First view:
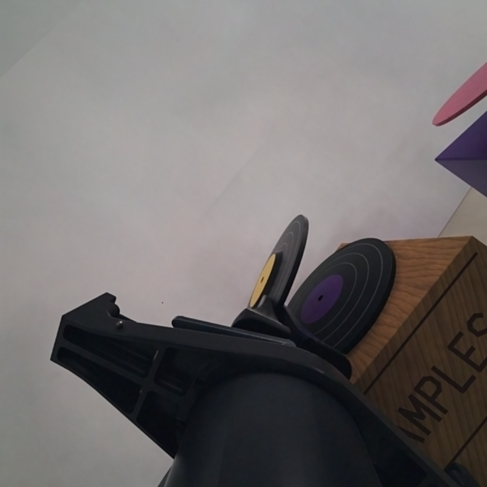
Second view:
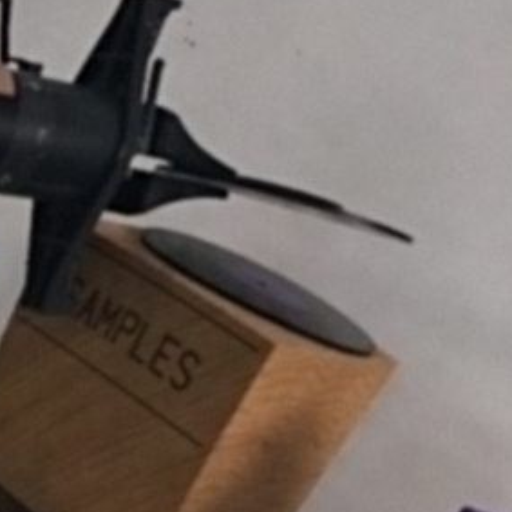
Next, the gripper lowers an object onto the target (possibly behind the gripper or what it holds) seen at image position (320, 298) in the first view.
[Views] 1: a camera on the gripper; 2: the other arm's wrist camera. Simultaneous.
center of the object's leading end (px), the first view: x=270, y=283
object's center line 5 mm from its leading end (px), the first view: x=265, y=281
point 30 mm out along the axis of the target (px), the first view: x=295, y=278
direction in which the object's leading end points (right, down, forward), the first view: [0.90, 0.43, -0.02]
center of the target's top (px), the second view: x=262, y=284
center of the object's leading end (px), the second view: x=284, y=204
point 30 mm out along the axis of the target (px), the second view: x=290, y=240
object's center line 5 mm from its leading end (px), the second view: x=287, y=196
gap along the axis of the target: 46 mm
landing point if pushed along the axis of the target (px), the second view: x=242, y=269
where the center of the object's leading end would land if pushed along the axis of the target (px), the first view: x=306, y=312
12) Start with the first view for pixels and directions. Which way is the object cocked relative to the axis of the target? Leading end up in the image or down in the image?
up
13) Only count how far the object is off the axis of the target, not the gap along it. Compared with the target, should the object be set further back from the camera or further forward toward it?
Further forward
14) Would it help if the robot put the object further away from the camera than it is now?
No
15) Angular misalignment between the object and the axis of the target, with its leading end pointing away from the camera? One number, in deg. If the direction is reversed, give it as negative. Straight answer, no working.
1
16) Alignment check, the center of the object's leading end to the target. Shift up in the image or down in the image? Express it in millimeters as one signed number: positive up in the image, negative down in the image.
19
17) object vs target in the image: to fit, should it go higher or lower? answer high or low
high
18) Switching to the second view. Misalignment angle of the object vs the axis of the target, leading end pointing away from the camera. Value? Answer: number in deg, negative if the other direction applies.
-5
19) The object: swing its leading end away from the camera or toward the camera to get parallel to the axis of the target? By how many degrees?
away, 5°
